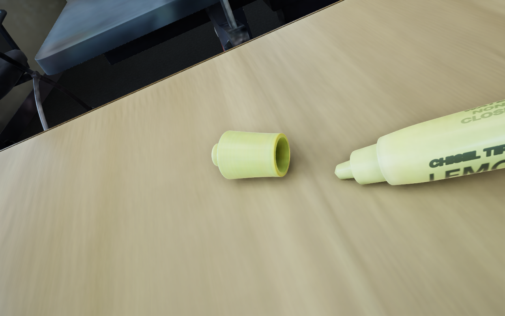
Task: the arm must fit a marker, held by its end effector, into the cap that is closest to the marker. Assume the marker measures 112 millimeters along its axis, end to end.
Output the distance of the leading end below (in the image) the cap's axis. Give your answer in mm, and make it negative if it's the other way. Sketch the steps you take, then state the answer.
Leading end at (334, 173), cap at (282, 154)
Gap along the axis ≈ 17.4 mm
Pushed straight in, it lands at (288, 172)
Its miss has a component of 17.0 px toward the bottom of the picture
Scale that way ≈ 2.73 px/mm
Offset = 17.0 / 2.73 = 6.2 mm
Answer: 6.2
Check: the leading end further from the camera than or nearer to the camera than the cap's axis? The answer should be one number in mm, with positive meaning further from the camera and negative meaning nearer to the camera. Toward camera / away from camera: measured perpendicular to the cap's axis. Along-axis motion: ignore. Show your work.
Leading end at (334, 173), cap at (282, 154)
Gap along the axis ≈ 17.4 mm
Pushed straight in, it lands at (288, 172)
Its miss has a component of 6.0 px further from the camera
Scale that way ≈ 1.0 px/mm
Offset = 6.0 / 1.0 = 6.0 mm
Answer: 6.0
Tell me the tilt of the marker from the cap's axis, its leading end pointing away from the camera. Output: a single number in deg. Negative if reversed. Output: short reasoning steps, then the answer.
If it were straight, the marker would be seen about 76° from end-on
It's seen about 63° from end-on
Its tail end leans 76 - 63 = 13° nearer to the camera, so its leading end points further from the camera
Answer: 13
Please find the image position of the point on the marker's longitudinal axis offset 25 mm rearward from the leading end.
(405, 156)
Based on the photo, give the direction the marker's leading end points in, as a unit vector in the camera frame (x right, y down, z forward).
[-0.75, 0.23, 0.62]
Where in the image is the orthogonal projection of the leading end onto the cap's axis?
(330, 154)
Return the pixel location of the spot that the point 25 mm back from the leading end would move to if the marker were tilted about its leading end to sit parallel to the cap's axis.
(411, 174)
